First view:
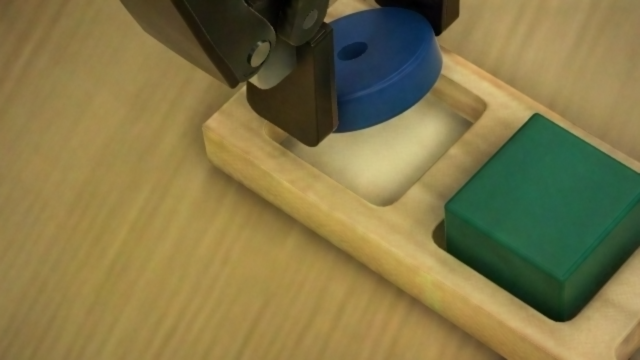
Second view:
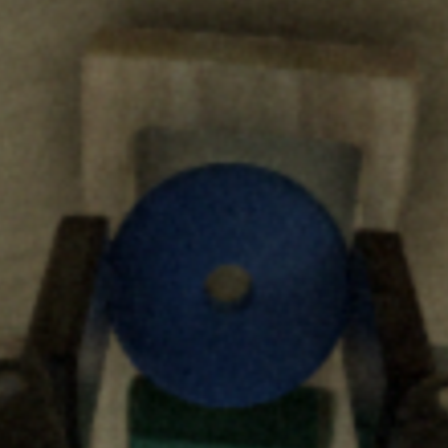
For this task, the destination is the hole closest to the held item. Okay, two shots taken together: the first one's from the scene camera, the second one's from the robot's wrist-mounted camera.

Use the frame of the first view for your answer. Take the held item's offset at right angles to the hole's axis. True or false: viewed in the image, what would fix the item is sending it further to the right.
True
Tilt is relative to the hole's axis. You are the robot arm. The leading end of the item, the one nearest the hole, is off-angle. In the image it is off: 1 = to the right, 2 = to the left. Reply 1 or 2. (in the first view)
1
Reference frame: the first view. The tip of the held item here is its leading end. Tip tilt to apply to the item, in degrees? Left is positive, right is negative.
+14°
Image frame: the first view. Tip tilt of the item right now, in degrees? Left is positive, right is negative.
-14°
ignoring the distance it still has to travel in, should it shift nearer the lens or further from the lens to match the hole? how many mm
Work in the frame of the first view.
further from the lens, 1 mm
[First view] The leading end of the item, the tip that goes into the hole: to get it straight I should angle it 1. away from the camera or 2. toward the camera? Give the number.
1
